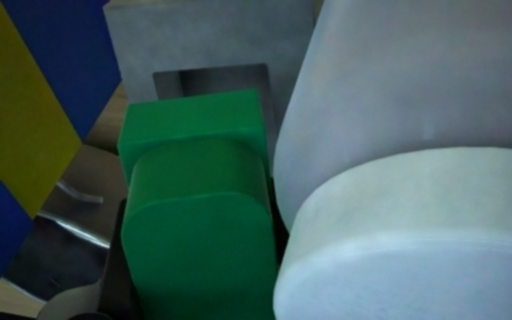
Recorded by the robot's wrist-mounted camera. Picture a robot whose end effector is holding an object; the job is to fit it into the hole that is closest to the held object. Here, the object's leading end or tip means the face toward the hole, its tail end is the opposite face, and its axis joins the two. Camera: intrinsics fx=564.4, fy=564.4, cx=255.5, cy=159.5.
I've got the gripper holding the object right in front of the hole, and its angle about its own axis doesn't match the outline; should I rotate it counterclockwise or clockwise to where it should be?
Rotate it 2° counterclockwise.
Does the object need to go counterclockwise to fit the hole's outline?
Yes
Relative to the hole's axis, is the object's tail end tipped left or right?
Right
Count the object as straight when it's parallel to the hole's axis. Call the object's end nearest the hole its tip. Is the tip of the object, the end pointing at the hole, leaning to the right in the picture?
No
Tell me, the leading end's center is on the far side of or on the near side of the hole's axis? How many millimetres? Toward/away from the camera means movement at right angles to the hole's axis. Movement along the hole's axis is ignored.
Near side, 3.6 mm
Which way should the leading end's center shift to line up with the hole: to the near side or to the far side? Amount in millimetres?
Far side, 3.6 mm
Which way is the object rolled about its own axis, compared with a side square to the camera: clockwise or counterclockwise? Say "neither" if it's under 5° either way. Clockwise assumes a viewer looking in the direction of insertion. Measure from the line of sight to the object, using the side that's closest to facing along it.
Counterclockwise
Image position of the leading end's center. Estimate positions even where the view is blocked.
[211, 203]
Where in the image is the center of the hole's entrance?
[227, 167]
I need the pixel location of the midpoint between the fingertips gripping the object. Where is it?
[211, 219]
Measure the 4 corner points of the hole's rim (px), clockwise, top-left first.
[151, 72], [266, 62], [291, 249], [194, 251]
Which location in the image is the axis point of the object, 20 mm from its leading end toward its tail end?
[212, 254]
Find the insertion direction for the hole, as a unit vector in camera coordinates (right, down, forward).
[0.13, -0.51, 0.85]
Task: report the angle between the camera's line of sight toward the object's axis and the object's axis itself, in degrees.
36°
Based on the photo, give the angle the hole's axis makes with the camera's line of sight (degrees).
33°
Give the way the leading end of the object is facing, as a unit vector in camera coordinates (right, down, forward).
[-0.08, -0.52, 0.85]
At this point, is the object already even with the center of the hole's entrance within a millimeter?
No
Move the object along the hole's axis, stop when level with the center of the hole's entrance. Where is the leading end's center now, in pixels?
[227, 156]
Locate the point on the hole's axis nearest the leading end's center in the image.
[211, 215]
